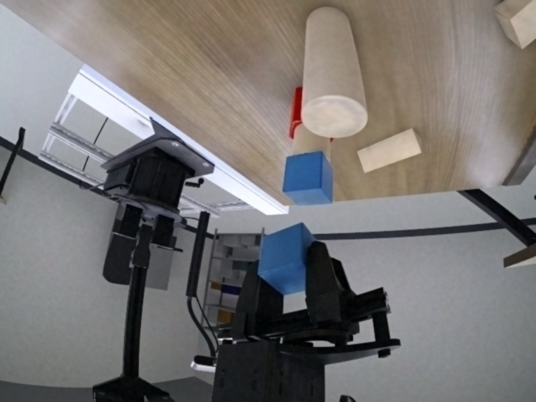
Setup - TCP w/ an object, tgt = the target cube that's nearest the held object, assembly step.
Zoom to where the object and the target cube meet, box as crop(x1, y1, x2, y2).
crop(200, 180, 380, 360)
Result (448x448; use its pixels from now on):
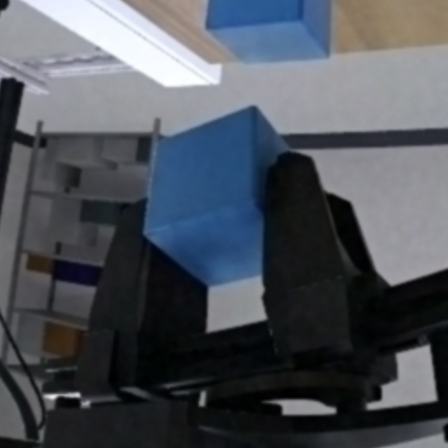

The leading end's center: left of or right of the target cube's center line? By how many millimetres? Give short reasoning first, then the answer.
Leading end at (232, 156), target cube at (269, 45)
Gap along the axis ≈ 33.4 mm
Pushed straight on, it lands at (243, 38)
Its miss has a component of 27.0 px left
Scale that way ≈ 3.57 px/mm
Offset = 27.0 / 3.57 = 7.6 mm
Answer: 7.6 mm left

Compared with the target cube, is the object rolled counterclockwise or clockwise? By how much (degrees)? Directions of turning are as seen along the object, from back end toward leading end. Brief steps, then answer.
Across its leading end, its midline runs from (184, 173) to (284, 138)
Matched to the target cube, that would run from (181, 169) to (286, 142)
So it's rolled about 7° counterclockwise
Answer: 7° counterclockwise

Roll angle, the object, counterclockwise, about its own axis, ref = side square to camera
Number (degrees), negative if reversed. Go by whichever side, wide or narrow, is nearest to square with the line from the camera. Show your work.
Across its leading end, its midline runs from (184, 173) to (284, 138)
Square to the camera, that would run from (175, 156) to (289, 157)
So it's rolled about 30° counterclockwise
Answer: +30

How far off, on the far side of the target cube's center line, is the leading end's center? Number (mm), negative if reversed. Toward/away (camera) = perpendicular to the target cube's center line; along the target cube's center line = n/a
-3.5

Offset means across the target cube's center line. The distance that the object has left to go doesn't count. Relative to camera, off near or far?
Near

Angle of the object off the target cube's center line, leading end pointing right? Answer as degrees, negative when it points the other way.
-4

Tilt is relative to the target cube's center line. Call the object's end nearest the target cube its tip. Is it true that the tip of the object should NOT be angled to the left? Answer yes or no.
yes

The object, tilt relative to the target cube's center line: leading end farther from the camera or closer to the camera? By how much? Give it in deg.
29° farther

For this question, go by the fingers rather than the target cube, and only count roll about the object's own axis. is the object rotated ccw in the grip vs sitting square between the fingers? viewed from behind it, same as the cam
no

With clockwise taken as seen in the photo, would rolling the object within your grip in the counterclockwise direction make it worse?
No
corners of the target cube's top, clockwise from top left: (202, 29), (302, 20), (331, 59), (243, 65)
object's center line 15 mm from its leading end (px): (231, 203)
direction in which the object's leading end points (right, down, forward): [0.08, -0.65, 0.76]
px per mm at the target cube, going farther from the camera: 1.3
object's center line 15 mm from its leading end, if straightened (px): (226, 213)
